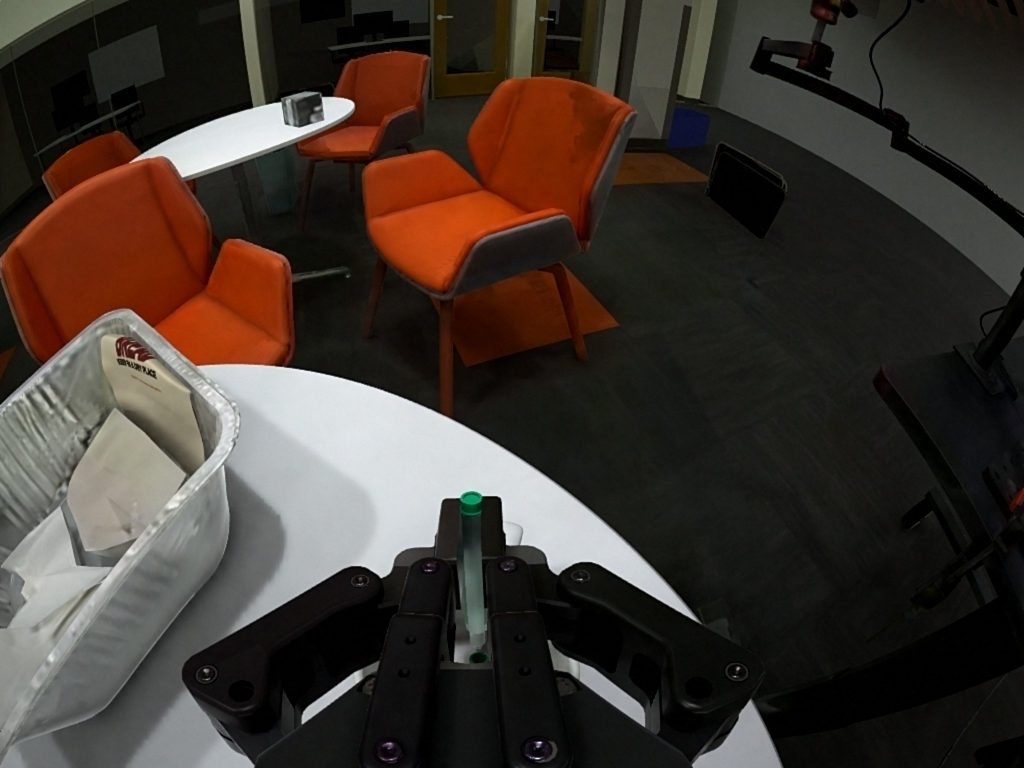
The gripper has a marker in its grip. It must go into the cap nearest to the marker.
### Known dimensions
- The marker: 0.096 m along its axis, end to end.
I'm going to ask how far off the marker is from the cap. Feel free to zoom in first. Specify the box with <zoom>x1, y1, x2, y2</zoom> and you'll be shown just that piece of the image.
<zoom>410, 590, 520, 700</zoom>
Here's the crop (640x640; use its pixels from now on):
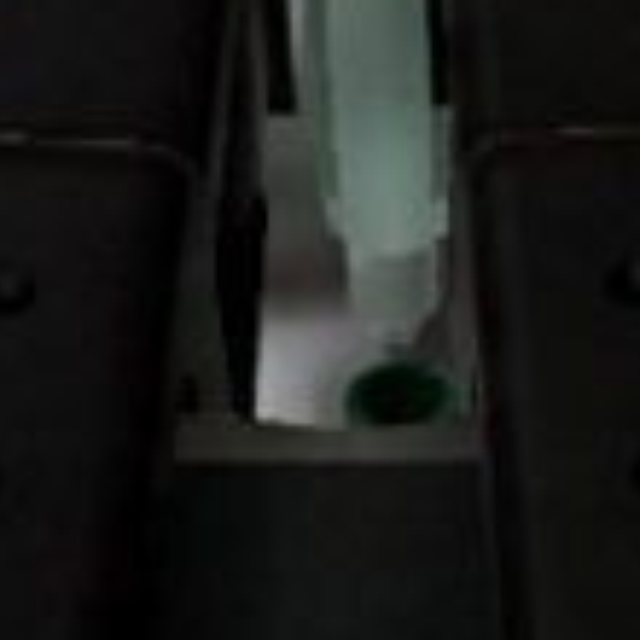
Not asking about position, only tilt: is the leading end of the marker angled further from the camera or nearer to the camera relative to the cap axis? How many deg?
further, 8.2°
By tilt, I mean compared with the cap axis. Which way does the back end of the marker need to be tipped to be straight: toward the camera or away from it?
The back end needs to be tipped away from the camera.
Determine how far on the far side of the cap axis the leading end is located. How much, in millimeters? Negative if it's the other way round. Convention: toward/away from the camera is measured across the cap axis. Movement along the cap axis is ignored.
-2.2
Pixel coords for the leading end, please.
(397,351)
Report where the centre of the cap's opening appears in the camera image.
(402,399)
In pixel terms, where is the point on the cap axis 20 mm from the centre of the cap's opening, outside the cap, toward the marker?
(395,247)
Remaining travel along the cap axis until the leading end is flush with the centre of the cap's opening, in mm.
9.1 mm
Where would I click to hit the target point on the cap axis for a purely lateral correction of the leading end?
(399,332)
